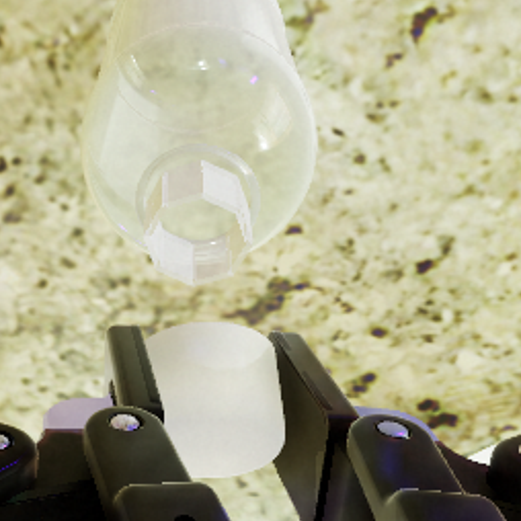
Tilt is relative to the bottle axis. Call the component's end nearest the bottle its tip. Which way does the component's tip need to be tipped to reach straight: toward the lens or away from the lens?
Away from the lens, by 22°.
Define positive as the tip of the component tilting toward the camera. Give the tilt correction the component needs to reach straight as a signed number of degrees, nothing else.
-22
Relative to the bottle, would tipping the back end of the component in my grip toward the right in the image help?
No
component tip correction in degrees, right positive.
3
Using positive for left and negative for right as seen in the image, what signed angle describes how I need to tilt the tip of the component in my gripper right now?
-3°
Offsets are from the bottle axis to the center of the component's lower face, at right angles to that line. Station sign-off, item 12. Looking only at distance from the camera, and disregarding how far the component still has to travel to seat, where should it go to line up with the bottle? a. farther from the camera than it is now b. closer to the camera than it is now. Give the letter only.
b
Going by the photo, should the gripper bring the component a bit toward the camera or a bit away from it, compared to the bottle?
A bit toward the camera, 14.7 mm.
